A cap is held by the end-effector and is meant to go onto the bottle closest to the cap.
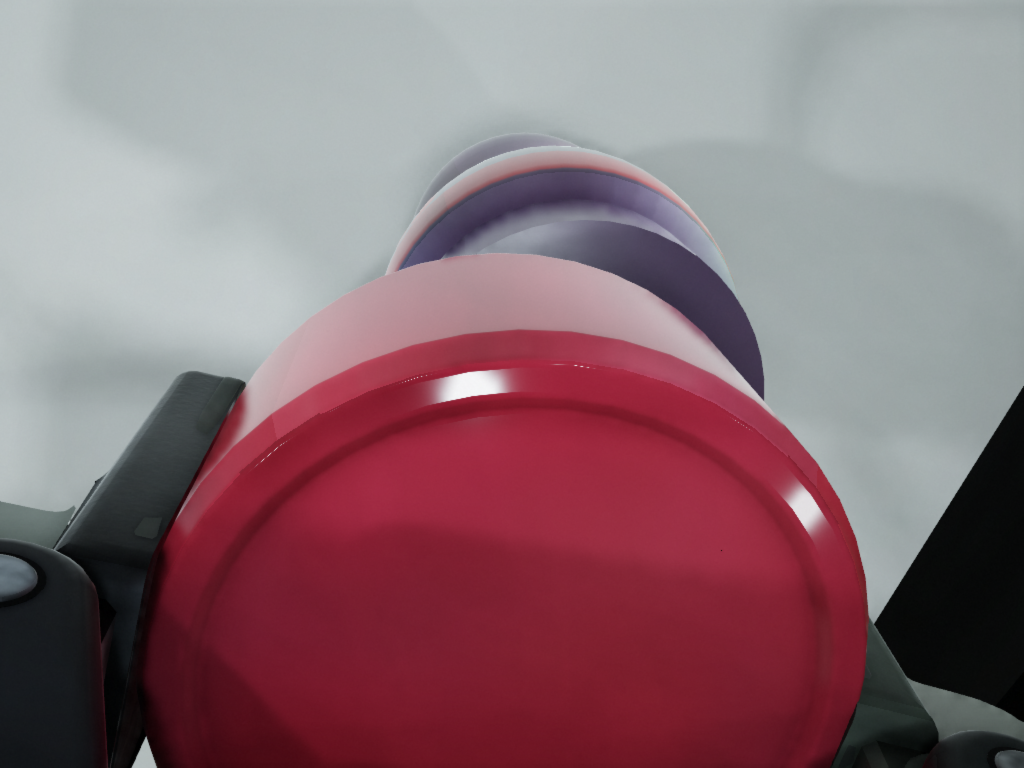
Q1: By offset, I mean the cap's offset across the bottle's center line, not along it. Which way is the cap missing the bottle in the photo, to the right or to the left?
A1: It's missing it to the left.
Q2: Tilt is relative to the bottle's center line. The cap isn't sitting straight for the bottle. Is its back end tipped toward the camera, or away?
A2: Away
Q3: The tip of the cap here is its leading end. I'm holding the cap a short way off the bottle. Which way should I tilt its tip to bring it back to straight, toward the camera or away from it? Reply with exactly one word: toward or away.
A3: away
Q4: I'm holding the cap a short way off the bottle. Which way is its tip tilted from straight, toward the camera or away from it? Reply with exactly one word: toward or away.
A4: toward
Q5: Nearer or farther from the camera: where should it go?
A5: nearer
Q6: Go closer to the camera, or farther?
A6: Closer.
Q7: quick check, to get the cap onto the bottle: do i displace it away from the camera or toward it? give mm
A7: toward the camera, 2.0 mm
